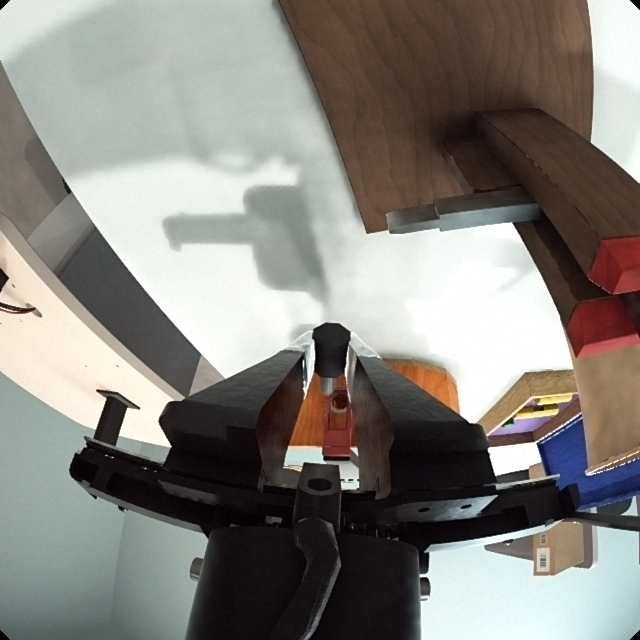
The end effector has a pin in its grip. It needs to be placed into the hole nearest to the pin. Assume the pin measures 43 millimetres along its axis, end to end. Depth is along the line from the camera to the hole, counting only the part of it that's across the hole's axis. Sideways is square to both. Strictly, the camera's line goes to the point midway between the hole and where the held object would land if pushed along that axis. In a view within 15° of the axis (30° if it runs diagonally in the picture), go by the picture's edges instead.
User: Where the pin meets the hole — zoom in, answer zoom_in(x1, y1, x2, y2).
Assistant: zoom_in(270, 360, 370, 460)
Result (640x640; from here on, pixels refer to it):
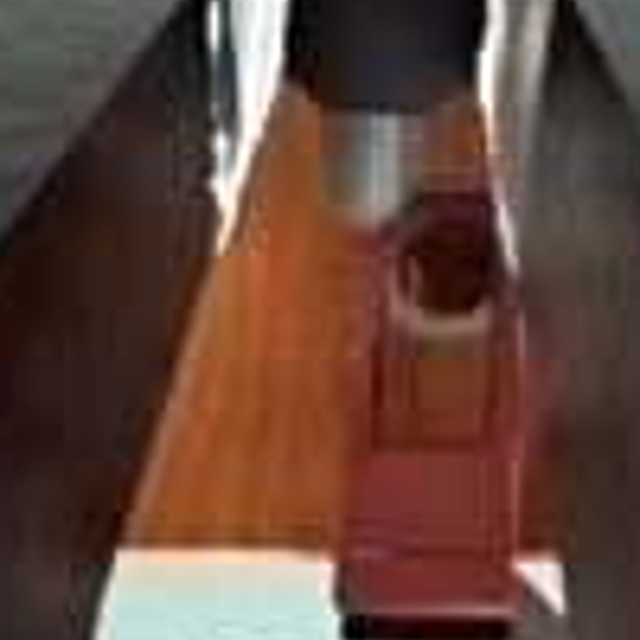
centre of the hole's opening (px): (437, 319)
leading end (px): (365, 205)
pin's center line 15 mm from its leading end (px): (374, 91)
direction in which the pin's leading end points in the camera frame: [-0.03, 0.76, 0.64]
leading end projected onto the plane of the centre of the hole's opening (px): (422, 305)

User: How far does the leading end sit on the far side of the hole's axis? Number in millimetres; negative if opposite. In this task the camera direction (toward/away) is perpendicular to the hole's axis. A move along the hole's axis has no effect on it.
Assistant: 2

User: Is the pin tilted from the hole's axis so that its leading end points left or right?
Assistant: left

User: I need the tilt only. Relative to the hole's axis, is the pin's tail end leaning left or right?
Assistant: right
